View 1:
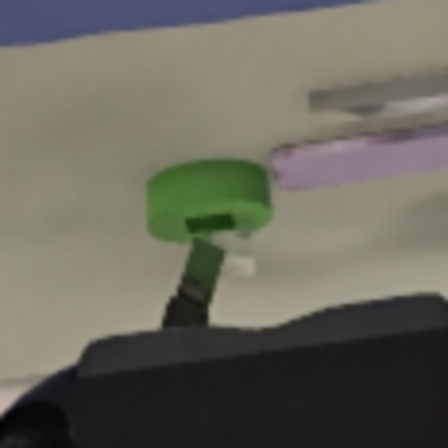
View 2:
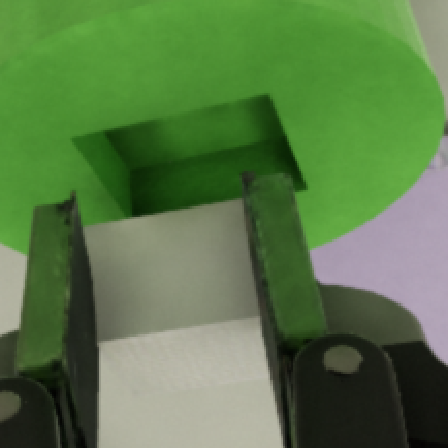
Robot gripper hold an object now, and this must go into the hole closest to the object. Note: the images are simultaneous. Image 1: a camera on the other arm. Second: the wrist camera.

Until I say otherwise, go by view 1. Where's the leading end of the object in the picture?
[230, 237]
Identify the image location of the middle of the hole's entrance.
[210, 223]
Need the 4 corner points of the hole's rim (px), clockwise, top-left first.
[184, 218], [232, 212], [235, 228], [188, 234]
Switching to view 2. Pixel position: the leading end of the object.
[181, 246]
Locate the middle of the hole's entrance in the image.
[195, 165]
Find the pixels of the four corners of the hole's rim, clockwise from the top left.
[71, 138], [276, 91], [306, 189], [126, 227]
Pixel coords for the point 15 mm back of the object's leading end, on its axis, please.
[190, 328]
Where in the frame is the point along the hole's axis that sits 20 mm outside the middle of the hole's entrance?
[209, 271]
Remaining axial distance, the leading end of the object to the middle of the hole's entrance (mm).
8 mm
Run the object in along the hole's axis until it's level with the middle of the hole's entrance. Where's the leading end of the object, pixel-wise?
[176, 206]
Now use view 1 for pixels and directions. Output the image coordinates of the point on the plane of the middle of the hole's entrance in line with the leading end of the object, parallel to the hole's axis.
[229, 224]
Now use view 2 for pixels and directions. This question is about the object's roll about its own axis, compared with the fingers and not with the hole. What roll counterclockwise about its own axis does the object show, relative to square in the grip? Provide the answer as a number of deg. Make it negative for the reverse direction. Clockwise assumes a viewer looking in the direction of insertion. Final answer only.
+7
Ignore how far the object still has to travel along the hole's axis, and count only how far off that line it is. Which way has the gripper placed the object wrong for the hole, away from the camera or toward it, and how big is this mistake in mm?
Away from the camera, 14 mm.
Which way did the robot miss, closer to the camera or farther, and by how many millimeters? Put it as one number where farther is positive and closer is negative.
+14 mm
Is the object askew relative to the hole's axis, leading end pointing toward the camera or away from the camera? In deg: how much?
1° toward
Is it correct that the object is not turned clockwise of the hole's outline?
No
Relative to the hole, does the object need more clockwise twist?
No.
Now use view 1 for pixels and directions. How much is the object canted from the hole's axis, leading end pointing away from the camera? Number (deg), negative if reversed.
0
